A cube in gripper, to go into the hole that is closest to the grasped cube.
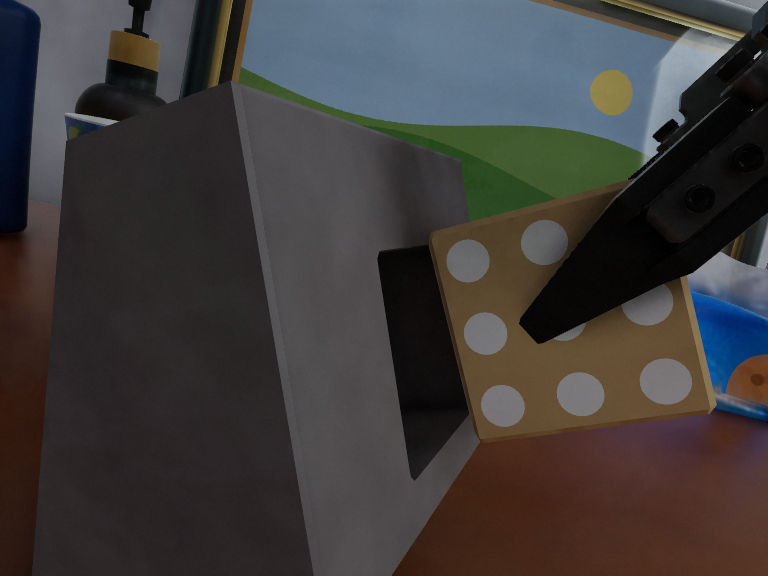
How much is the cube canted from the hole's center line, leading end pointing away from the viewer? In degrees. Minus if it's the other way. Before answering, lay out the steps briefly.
If it were straight, the cube would be seen about 73° from end-on
It's seen about 80° from end-on
Its tail end leans 80 - 73 = 7° away from the viewer, so its leading end points toward the viewer
So: -7
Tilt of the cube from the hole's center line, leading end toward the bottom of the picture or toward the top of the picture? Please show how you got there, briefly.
Leading end at (465, 323)
10 mm back along its center line: (500, 316)
If it were straight, that would be at (499, 320)
The difference has a component of 4.2 px toward the top of the picture
At about 3.55 px/mm, that's 4.2 / 3.55 = 1.2 mm
Its tail end leans asin(1.2 / 10) = 7° that way, so its leading end points toward the bottom of the picture
So: Down
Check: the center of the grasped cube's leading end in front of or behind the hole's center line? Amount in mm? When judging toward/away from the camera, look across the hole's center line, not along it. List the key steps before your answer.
Leading end at (465, 323), hole at (434, 343)
Gap along the axis ≈ 5.5 mm
Pushed straight in, it lands at (447, 324)
Its miss has a component of 15.3 px away from the viewer
Scale that way ≈ 1.21 px/mm
Offset = 15.3 / 1.21 = 12.6 mm
So: 12.6 mm behind
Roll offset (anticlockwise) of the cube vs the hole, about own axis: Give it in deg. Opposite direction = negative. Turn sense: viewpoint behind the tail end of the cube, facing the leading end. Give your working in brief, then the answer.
Across its leading end, its midline runs from (444, 234) to (486, 411)
Matched to the hole, that would run from (444, 234) to (487, 411)
So it's rolled about 0°
So: 0
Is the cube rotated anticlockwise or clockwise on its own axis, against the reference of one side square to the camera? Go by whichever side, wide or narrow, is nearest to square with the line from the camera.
Anticlockwise
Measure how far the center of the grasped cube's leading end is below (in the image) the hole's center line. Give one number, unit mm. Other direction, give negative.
-5.0
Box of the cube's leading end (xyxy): [423, 234, 495, 445]
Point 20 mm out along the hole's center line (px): (507, 338)
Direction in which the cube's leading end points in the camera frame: [-0.92, 0.22, 0.31]
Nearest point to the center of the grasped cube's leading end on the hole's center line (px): (453, 342)
